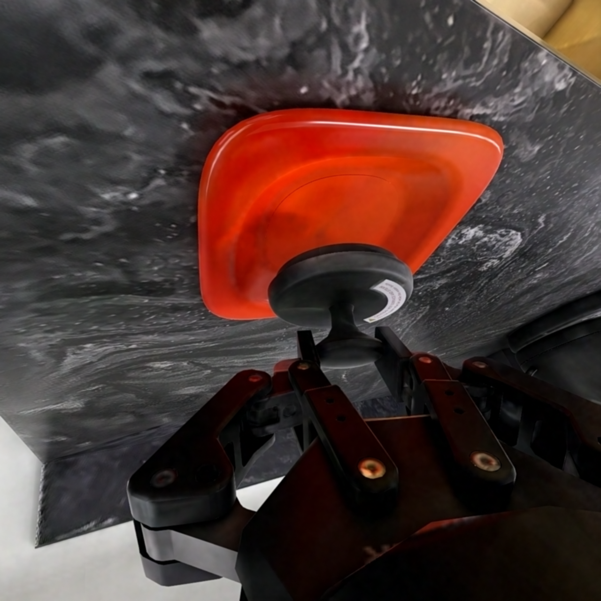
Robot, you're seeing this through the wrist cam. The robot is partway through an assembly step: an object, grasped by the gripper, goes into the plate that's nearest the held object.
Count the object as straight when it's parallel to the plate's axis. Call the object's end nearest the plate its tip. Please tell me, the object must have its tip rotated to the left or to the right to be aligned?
To the left.
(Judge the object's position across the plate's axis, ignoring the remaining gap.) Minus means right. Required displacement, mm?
-6.7 mm
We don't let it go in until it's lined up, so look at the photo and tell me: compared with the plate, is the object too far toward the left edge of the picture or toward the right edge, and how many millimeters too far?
Toward the left edge, 6.7 mm
